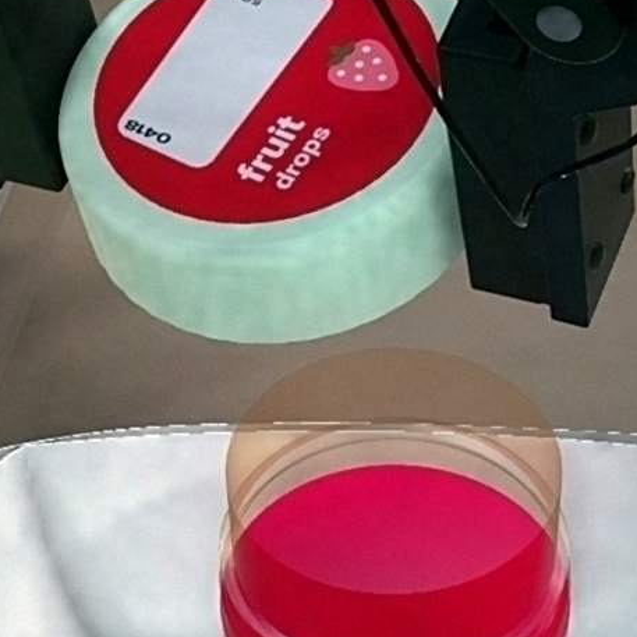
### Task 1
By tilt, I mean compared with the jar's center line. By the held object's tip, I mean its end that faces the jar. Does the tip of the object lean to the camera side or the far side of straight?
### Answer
It leans to the far side, by 11°.
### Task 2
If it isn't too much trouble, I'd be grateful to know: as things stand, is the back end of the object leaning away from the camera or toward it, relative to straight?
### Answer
Toward
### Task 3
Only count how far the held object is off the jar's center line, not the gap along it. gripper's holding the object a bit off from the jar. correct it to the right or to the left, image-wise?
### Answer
to the right
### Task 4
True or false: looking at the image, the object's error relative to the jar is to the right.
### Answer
False
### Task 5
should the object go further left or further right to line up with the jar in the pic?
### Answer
further right
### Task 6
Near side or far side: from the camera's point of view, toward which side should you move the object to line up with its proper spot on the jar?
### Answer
Near side
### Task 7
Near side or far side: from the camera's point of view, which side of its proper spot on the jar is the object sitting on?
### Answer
Far side
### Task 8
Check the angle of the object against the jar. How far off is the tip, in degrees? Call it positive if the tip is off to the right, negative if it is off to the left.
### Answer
+7°
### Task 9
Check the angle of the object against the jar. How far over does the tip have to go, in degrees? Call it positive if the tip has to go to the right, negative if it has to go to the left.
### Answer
-7°
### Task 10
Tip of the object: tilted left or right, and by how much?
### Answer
Right by 7°
